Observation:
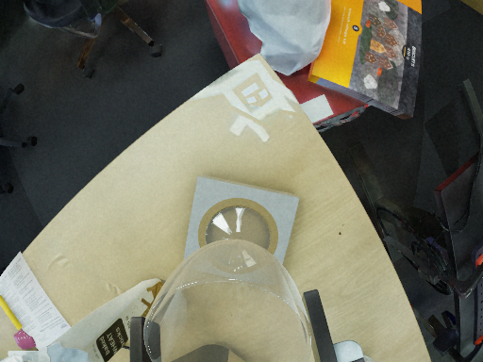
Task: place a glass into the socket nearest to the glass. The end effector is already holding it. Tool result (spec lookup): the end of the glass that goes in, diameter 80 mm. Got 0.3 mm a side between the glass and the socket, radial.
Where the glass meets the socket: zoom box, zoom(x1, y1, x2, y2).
zoom(90, 112, 340, 362)
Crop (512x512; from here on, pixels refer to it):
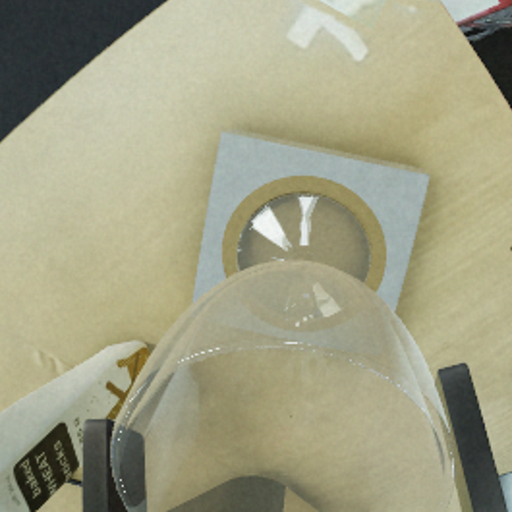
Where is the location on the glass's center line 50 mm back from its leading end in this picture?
(300, 285)
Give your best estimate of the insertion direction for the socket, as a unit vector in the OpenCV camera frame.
[0.04, -0.08, 1.00]
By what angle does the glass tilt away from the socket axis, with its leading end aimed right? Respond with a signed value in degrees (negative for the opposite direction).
-1
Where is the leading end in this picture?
(303, 259)
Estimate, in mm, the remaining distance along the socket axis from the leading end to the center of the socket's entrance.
Unclear at this size: roughly 0 to 10 mm. A closer look would help.
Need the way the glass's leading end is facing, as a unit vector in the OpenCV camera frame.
[0.01, -0.03, 1.00]
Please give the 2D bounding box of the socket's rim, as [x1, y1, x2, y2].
[237, 192, 370, 318]
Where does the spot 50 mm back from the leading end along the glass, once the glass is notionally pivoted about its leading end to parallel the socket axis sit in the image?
(298, 289)
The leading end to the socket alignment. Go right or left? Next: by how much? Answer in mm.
0 mm
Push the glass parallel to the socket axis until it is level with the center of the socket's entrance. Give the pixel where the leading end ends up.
(303, 257)
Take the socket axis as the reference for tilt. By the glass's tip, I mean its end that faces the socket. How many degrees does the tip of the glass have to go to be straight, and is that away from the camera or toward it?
3°, toward the camera
